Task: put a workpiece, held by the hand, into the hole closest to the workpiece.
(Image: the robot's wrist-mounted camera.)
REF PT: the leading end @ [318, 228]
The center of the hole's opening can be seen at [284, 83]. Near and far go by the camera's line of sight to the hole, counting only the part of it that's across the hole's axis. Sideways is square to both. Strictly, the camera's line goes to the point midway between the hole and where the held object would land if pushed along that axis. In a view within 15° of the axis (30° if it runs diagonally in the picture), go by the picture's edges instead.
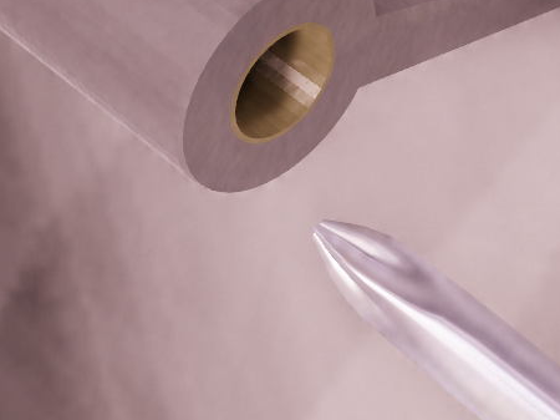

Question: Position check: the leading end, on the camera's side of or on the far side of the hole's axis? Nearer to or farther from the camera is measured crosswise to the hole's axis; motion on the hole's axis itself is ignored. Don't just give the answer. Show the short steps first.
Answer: Leading end at [318, 228], hole at [284, 83]
Gap along the axis ≈ 5.1 mm
Pushed straight in, it lands at [269, 190]
Its miss has a component of 54.4 px away from the camera
Scale that way ≈ 7.49 px/mm
Offset = 54.4 / 7.49 = 7.3 mm
So: Far side
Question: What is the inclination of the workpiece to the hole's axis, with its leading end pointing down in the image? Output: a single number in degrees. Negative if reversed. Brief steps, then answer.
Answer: Leading end at [318, 228]
20 mm back along its center line: [525, 395]
If it were straight, that would be at [528, 390]
The difference has a component of 5.8 px down in the image
At about 15.18 px/mm, that's 5.8 / 15.18 = 0.4 mm
Its back end leans asin(0.4 / 20) = 1° that way, so its leading end points up in the image
So: -1
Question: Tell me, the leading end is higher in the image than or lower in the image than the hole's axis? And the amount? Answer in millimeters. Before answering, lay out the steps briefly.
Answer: Leading end at [318, 228], hole at [284, 83]
Gap along the axis ≈ 5.1 mm
Pushed straight in, it lands at [269, 190]
Its miss has a component of 94.4 px down in the image
Scale that way ≈ 14.24 px/mm
Offset = 94.4 / 14.24 = 6.6 mm
So: 6.6 mm lower
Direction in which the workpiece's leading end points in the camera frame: [-0.76, -0.53, 0.37]
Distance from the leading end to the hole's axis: 9.8 mm
